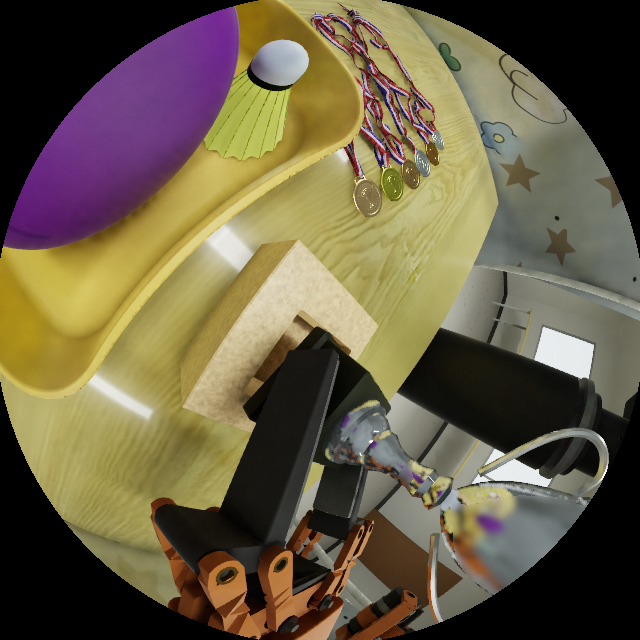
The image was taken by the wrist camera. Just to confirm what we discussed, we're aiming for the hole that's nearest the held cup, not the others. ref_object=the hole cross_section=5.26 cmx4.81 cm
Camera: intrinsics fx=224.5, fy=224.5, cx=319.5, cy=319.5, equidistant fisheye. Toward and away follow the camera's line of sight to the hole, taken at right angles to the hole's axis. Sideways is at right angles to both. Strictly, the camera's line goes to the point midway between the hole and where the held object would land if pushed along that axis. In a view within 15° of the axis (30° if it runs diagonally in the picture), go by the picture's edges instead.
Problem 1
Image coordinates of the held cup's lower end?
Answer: (305, 389)

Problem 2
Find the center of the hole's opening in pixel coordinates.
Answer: (302, 370)

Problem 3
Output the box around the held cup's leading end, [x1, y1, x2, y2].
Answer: [240, 324, 353, 436]

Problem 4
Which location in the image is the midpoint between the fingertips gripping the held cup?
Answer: (341, 382)

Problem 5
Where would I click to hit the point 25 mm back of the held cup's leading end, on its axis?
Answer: (337, 417)

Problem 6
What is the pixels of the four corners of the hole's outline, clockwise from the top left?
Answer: (301, 308), (352, 350), (304, 417), (242, 392)

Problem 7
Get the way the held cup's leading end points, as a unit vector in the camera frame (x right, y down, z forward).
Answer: [-0.60, -0.30, 0.74]

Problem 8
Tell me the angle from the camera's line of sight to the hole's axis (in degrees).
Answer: 40.4°

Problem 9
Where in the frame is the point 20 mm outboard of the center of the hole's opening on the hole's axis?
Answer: (322, 387)

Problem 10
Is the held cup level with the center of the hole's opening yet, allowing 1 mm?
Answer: No

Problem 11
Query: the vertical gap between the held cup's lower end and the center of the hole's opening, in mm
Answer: 13 mm

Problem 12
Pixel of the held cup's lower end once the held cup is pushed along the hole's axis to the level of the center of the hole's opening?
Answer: (294, 378)

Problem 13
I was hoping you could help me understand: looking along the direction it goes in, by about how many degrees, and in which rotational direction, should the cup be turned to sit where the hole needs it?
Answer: 10.2° counterclockwise

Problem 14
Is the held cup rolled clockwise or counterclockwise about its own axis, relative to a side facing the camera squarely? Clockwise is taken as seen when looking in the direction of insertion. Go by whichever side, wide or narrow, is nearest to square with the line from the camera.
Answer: Counterclockwise

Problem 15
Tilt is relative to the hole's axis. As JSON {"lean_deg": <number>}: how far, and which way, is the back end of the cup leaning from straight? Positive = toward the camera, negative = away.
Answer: {"lean_deg": -5.3}

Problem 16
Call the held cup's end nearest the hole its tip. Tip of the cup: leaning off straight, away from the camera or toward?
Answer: Toward

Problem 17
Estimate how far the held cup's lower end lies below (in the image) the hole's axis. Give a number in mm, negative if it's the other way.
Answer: 6

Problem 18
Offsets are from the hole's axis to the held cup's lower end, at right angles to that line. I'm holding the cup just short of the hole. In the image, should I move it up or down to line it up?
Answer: up

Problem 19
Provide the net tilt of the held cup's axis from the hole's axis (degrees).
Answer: 5.5°
